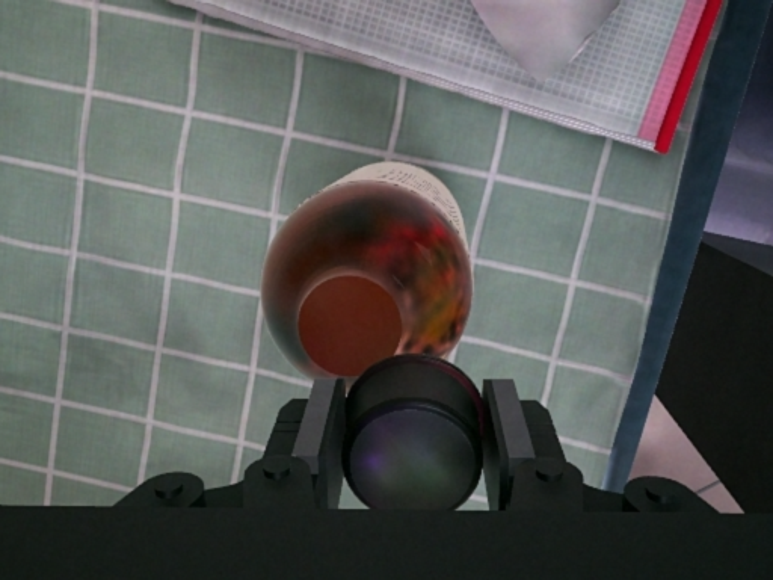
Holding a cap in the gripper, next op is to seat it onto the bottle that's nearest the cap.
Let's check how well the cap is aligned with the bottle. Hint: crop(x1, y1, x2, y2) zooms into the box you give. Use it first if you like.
crop(190, 190, 550, 550)
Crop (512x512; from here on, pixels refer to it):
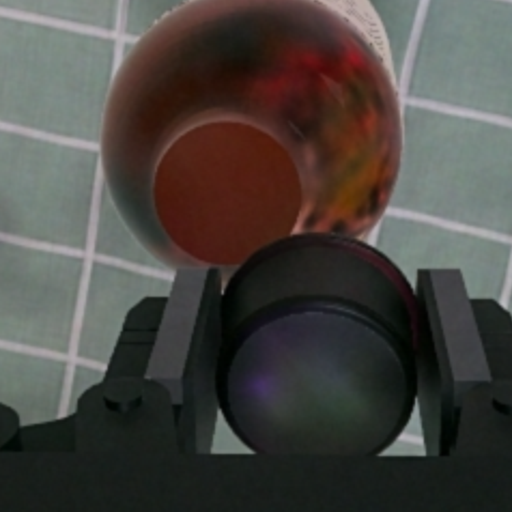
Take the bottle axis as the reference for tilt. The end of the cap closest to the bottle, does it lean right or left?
It leans left.
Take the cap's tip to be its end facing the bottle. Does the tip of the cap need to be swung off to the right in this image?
Yes.
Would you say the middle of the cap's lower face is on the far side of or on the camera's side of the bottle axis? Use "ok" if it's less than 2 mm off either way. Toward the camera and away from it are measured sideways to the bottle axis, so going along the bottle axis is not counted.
far side
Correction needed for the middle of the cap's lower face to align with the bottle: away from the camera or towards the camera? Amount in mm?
towards, 13.8 mm
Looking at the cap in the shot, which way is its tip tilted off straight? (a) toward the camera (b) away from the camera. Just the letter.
a
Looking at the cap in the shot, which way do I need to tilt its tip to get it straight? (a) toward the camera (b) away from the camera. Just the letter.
b
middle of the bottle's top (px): [227, 194]
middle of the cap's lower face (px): [319, 323]
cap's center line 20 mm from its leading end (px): [315, 388]
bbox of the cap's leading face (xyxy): [218, 231, 420, 411]
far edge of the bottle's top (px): [210, 264]
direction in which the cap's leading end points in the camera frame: [0.06, -0.33, 0.94]
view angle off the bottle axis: 16°
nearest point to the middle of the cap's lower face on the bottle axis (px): [217, 216]
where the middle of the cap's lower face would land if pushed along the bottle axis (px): [321, 295]
